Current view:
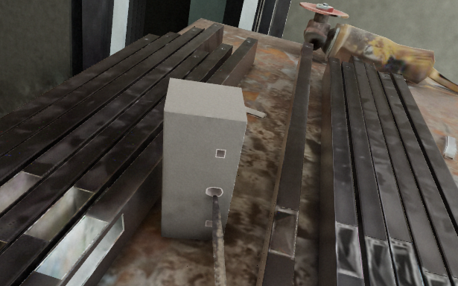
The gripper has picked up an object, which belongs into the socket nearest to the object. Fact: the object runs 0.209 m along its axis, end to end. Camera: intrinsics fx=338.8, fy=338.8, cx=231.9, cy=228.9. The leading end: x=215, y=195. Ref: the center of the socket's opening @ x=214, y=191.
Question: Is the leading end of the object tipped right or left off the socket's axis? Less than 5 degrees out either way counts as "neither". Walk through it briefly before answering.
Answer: Leading end at x=215, y=195
50 mm back along its center line: x=218, y=245
If it were straight, that would be at x=217, y=247
The difference has a component of 1.4 px right
At about 1.65 px/mm, that's 1.4 / 1.65 = 0.8 mm
Its tail end leans asin(0.8 / 50) = 1° that way, so its leading end points left
Answer: neither
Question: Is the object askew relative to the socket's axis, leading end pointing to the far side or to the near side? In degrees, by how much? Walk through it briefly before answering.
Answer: Leading end at x=215, y=195
50 mm back along its center line: x=218, y=245
If it were straight, that would be at x=217, y=247
The difference has a component of 2.1 px to the near side
At about 1.12 px/mm, that's 2.1 / 1.12 = 1.9 mm
Its tail end leans asin(1.9 / 50) = 2° that way, so its leading end points to the far side
Answer: Far side, 2 degrees
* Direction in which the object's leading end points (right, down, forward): [-0.07, -0.67, 0.74]
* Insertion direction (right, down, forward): [-0.06, -0.70, 0.71]
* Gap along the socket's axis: 0.7 mm
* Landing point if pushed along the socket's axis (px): x=215, y=195
